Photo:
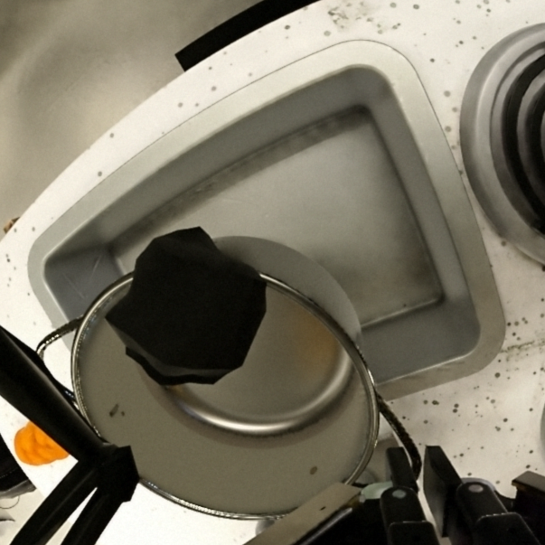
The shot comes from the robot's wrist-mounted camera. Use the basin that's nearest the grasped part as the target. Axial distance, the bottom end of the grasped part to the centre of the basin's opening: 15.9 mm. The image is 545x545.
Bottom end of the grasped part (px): (247, 344)
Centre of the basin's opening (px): (234, 293)
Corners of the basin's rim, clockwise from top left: (35, 267), (378, 57), (487, 348), (163, 458)
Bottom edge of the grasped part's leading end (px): (260, 422)
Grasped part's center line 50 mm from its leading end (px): (219, 404)
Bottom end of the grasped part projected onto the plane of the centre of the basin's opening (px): (254, 331)
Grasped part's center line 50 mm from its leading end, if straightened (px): (216, 395)
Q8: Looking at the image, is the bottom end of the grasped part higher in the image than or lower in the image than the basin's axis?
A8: Lower
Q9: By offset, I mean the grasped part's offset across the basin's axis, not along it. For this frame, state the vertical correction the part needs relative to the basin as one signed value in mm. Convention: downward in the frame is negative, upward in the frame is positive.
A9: +22.4 mm
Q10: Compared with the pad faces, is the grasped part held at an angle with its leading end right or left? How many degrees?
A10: Right, 4°
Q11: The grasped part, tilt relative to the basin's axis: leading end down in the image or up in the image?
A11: Up
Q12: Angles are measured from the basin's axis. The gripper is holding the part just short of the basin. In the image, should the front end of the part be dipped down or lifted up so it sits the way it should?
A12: down
